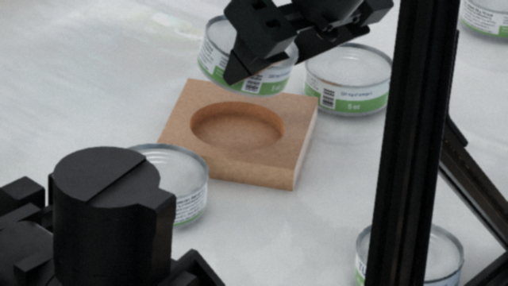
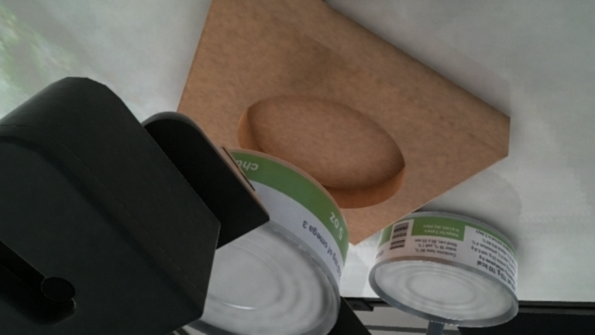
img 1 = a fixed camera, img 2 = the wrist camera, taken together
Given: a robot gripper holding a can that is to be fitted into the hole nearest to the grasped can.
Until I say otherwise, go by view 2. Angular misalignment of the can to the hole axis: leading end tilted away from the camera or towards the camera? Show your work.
If it were straight, the can would be seen about 64° from end-on
It's seen about 50° from end-on
Its back end leans 64 - 50 = 14° towards the camera, so its leading end points away from the camera
Final answer: Away
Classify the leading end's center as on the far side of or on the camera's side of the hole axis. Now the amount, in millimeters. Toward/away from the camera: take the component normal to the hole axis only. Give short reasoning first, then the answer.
View 2: leading end at (255, 220), hole at (317, 158)
View 1: leading end at (240, 73), hole at (237, 125)
Let g be the gap along the axis, d the offset away from view 2's camera, and s the offset to the right in view 2
s ≈ -16.0 mm
In view 2 it looks 34.7 mm out along the axis: 0.81 g + 0.59 d + 0.03 s = 34.7
In view 1 it looks 0.1 mm across the axis (right is positive): -1.0 d + 0.03 s = 0.1
Solving: g = 43.9 mm, d = -0.6 mm
Final answer: 0.6 mm to the camera's side
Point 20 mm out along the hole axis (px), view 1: (238, 106)
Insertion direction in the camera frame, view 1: [-0.06, 0.85, 0.52]
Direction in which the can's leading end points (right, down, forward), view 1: [-0.30, 0.81, 0.50]
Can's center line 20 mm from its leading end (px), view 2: (240, 256)
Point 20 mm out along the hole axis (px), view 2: (305, 191)
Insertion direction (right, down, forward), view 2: [0.31, -0.77, 0.56]
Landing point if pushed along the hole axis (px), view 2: (287, 145)
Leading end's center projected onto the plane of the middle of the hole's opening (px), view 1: (238, 116)
